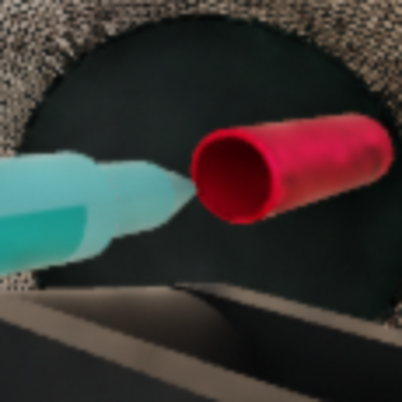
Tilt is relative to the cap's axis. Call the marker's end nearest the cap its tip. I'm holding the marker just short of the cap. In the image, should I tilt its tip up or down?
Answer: Up
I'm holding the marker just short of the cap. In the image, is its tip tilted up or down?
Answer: Down
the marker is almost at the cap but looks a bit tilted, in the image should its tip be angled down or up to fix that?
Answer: its tip should be angled up.
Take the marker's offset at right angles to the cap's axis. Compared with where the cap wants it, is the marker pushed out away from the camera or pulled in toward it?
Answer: Pushed out
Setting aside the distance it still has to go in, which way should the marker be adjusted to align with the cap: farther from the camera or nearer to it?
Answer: Nearer
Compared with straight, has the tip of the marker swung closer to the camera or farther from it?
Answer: farther
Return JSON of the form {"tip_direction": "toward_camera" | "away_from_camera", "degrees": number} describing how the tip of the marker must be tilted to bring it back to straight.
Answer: {"tip_direction": "toward_camera", "degrees": 7}
